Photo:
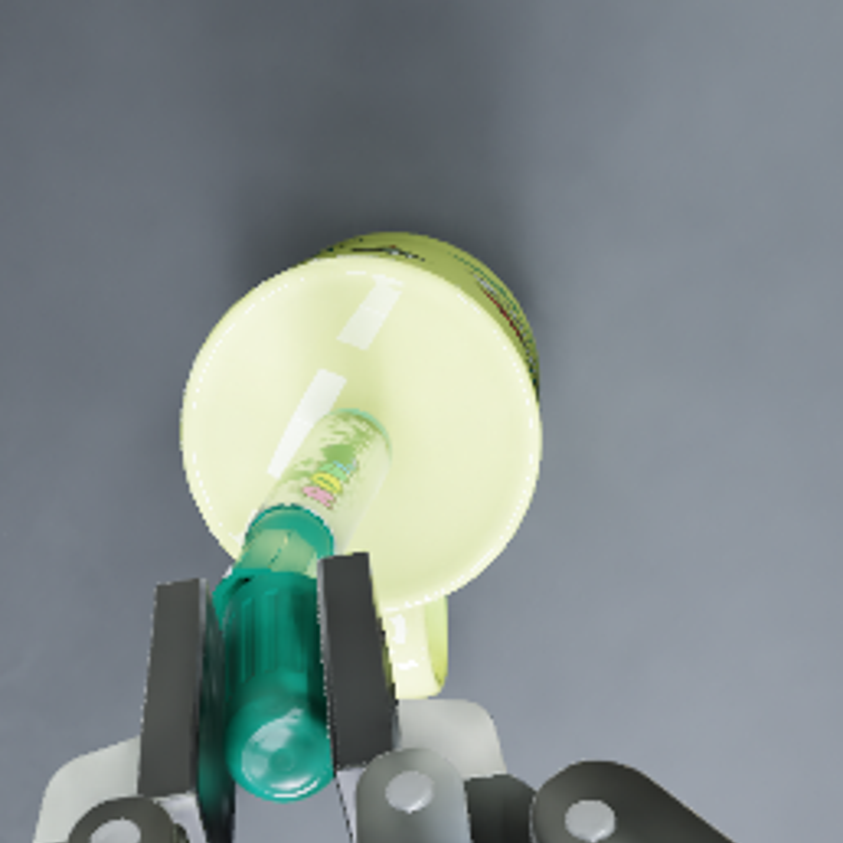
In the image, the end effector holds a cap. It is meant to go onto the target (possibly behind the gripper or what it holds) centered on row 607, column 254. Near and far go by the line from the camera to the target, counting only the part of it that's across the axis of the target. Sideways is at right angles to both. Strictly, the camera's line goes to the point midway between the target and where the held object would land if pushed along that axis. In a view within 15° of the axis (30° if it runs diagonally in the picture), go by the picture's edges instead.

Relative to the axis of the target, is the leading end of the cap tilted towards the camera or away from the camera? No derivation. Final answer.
towards

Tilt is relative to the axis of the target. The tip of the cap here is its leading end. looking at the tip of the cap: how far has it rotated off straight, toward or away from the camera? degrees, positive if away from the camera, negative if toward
-4°

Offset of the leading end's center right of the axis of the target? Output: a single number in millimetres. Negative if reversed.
5.0

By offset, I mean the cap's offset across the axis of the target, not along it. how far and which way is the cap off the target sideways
5.0 mm right

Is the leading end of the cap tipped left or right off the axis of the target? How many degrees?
left, 13°
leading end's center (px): (284, 624)
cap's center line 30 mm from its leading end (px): (284, 744)
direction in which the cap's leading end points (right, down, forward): [-0.02, -0.27, 0.96]
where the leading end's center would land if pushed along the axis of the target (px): (291, 610)
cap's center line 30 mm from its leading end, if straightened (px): (242, 706)
